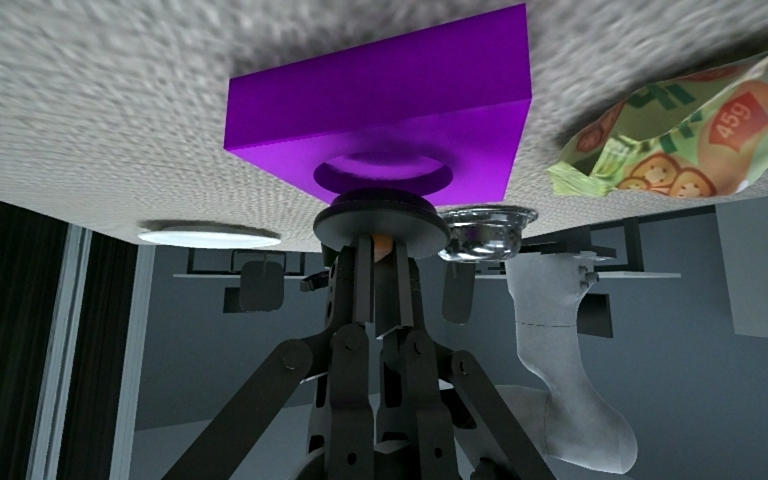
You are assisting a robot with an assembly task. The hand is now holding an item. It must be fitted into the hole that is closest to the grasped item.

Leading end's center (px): [383, 214]
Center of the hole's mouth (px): [383, 181]
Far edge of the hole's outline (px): [383, 200]
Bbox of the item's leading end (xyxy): [330, 186, 437, 235]
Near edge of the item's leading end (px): [384, 186]
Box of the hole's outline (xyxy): [313, 151, 452, 200]
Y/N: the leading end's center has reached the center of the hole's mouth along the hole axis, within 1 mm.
No
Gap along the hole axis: 15.5 mm
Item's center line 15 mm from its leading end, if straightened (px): [383, 247]
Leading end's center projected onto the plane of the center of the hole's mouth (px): [383, 181]
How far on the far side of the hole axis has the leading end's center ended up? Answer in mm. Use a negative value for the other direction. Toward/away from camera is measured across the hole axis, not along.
+0.8
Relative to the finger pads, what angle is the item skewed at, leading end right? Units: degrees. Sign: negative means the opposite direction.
+1
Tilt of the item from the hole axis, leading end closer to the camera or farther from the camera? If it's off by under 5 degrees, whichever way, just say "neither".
Farther
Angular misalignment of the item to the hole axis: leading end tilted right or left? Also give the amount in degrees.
Right, 4 degrees
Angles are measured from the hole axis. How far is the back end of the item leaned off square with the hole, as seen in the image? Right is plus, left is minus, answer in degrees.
-4°
